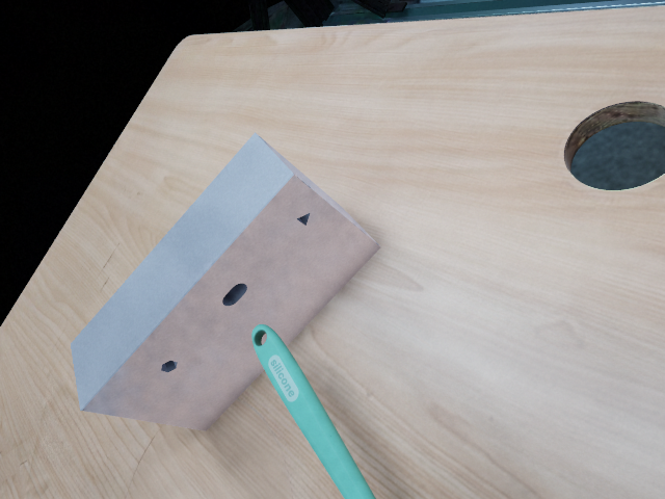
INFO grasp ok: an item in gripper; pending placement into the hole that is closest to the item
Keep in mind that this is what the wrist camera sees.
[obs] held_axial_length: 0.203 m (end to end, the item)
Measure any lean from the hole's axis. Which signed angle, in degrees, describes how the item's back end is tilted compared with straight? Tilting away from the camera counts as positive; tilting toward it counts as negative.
+6°
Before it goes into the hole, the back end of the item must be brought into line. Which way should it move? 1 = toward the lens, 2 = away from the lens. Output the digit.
1
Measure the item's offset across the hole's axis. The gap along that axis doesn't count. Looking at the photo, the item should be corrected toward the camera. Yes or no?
No
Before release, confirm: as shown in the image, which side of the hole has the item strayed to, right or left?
Right
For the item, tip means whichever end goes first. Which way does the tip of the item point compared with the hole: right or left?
Left
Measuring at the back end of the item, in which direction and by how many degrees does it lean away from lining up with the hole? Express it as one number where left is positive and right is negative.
-2°
